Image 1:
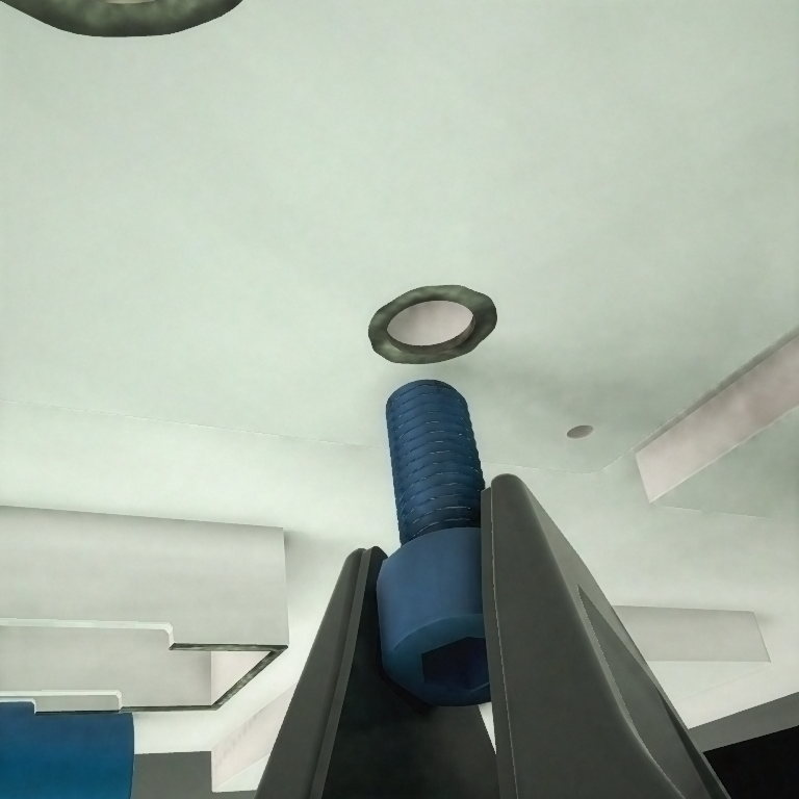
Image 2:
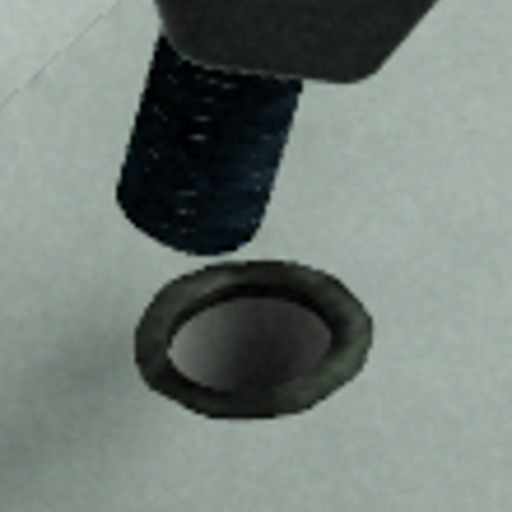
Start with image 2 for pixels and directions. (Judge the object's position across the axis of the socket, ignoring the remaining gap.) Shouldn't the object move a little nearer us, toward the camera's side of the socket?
Yes
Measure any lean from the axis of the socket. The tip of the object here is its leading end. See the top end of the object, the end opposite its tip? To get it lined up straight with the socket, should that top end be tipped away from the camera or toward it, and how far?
Away from the camera, 3 degrees.
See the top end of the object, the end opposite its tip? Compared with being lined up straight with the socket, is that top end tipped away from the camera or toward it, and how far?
Toward the camera, 3 degrees.
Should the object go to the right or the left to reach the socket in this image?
The right
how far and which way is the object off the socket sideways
2 mm left
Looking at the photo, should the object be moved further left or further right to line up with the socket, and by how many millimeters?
Further right, 2 mm
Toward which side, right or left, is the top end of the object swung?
right
